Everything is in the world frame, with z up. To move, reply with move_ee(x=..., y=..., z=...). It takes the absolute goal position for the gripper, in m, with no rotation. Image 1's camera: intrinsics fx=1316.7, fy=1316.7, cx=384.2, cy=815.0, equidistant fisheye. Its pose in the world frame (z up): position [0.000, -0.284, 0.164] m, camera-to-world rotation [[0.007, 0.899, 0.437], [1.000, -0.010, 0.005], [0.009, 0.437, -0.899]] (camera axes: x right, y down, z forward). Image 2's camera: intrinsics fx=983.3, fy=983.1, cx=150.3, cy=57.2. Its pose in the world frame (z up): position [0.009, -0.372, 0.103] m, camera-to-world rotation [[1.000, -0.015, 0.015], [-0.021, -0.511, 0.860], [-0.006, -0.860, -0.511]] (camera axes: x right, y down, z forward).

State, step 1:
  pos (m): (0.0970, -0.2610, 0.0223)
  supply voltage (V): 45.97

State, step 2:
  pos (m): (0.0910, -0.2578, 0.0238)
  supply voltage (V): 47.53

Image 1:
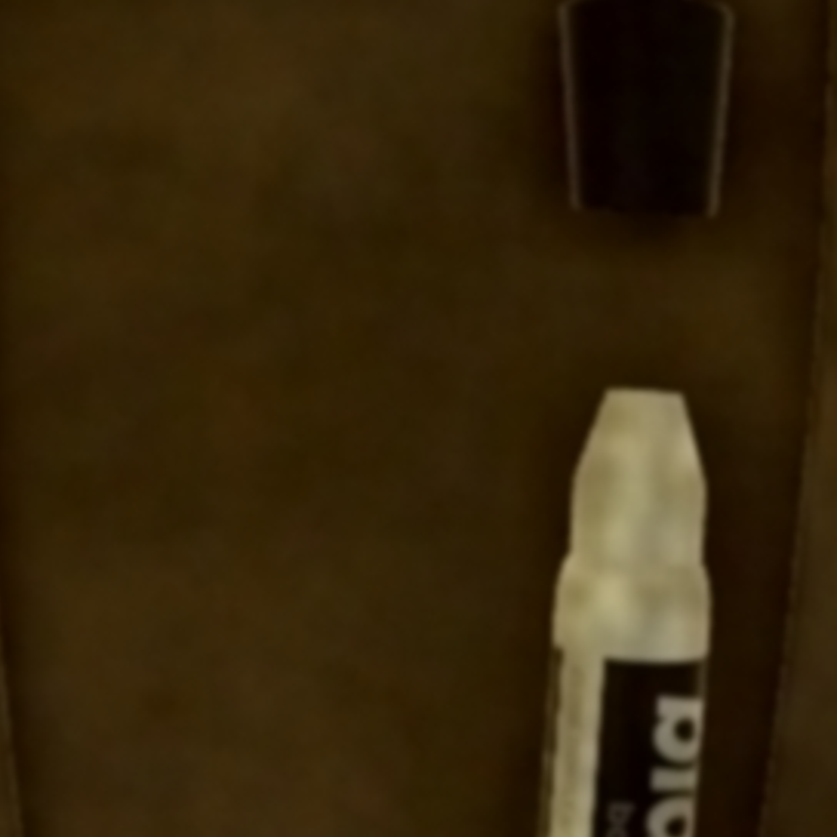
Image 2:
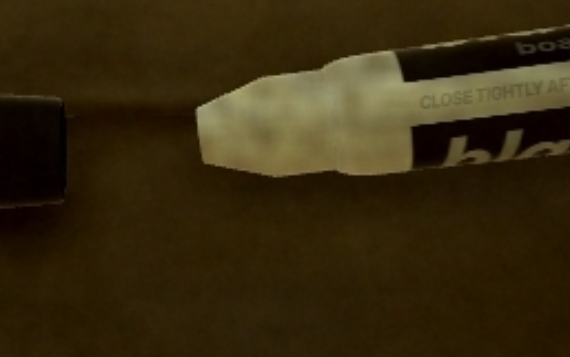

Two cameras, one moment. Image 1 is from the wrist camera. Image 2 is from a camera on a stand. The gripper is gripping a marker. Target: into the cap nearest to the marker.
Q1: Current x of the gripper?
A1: 0.0910 m
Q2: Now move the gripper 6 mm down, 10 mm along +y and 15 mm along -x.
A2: move_ee(x=0.0760, y=-0.2478, z=0.0178)
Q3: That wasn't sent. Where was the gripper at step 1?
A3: (0.0970, -0.2610, 0.0223)
